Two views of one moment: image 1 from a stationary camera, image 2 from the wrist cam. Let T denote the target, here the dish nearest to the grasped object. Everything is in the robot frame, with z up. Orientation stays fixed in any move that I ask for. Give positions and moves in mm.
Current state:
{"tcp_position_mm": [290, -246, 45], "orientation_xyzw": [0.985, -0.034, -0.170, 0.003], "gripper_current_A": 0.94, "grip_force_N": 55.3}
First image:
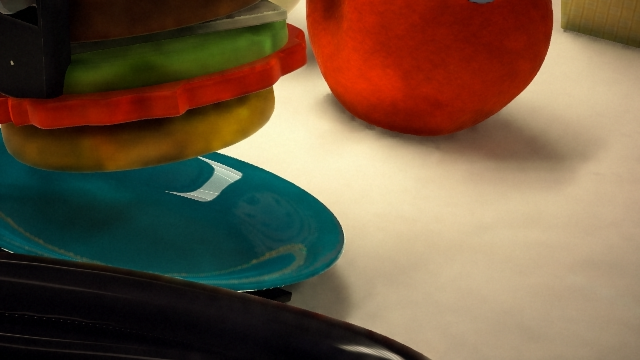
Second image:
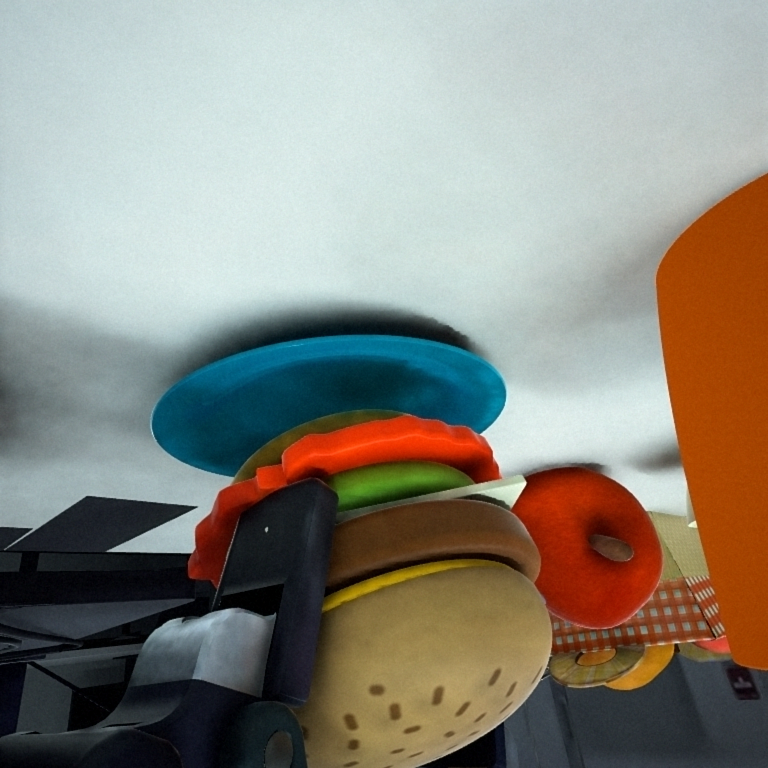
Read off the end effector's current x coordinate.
290

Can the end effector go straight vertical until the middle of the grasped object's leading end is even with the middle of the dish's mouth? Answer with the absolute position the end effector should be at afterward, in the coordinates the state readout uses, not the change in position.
[290, -246, 30]

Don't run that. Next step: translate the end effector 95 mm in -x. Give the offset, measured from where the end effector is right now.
[-95, 0, 0]
